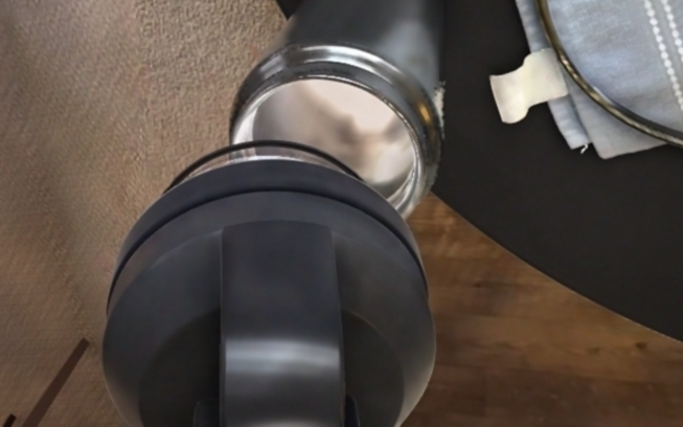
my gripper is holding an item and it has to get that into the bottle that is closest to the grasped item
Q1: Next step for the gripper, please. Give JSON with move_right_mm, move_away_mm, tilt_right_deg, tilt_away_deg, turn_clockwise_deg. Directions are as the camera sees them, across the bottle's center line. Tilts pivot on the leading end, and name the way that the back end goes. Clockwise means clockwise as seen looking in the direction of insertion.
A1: {"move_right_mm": 8.7, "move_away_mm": 6.1, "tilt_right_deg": -14, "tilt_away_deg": 6, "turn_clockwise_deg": 0}
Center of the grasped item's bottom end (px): [267, 242]
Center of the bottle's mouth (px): [323, 166]
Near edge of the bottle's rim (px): [354, 86]
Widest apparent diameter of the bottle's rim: 188 px
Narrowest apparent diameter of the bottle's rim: 160 px
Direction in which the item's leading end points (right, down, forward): [-0.05, -0.38, 0.92]
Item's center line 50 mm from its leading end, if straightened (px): [211, 380]
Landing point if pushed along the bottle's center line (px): [306, 145]
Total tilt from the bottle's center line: 15.5°
